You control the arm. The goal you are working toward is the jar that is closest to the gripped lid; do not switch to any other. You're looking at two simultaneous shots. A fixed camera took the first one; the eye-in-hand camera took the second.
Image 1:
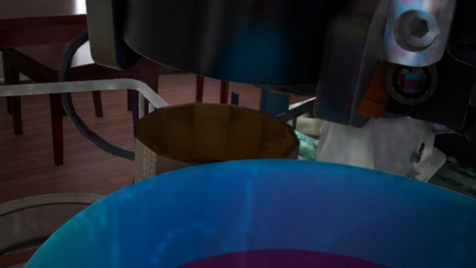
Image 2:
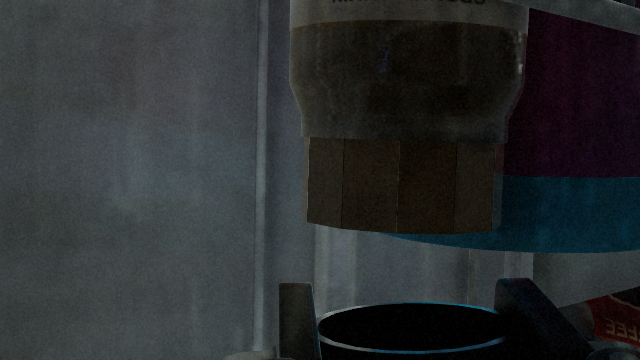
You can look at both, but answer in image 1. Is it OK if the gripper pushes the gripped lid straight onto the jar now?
No. Swing the gripped lid's back end 4° left, pivoting on its leading end. Shift the gripped lid 2 mm left and 9 mm farther from the camera. Then guide it straight on.
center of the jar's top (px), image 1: (218, 130)
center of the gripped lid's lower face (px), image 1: (233, 48)
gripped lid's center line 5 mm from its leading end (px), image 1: (237, 23)
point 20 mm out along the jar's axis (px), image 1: (224, 45)
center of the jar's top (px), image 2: (400, 221)
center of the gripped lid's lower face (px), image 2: (412, 324)
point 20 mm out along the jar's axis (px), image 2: (396, 323)
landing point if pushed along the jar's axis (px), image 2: (417, 217)
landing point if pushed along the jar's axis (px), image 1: (225, 147)
